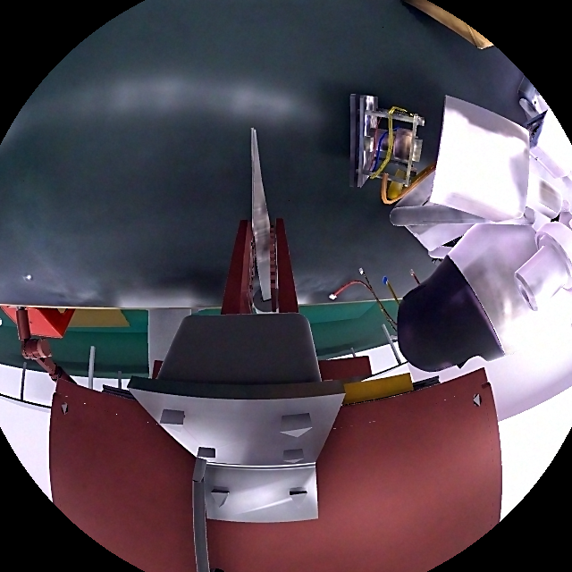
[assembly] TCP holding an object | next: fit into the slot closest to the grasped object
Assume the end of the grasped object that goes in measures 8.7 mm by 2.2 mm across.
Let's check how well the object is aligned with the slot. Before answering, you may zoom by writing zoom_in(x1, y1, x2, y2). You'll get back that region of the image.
zoom_in(210, 240, 310, 340)
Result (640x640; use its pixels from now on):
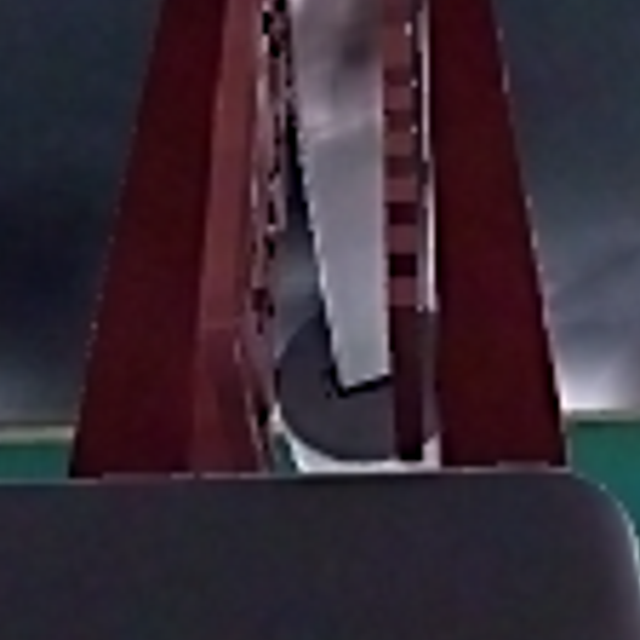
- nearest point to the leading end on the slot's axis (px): (368, 370)
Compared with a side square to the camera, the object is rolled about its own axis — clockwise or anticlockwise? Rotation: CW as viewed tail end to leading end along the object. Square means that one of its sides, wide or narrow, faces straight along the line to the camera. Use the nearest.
anticlockwise
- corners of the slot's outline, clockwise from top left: (326, 370), (409, 354), (414, 381), (330, 398)
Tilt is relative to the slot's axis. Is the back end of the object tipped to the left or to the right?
right
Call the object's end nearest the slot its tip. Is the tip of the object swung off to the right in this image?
No.
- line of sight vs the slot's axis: 30.7°
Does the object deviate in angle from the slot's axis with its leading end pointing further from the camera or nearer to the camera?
further
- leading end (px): (373, 370)
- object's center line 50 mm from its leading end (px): (350, 111)
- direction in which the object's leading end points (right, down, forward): [-0.03, 0.51, 0.86]
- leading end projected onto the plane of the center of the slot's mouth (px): (374, 376)
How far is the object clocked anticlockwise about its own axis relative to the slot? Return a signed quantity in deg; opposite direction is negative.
11.1
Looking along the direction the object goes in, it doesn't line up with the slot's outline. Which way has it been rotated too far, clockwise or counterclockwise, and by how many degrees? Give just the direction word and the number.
counterclockwise 11.1
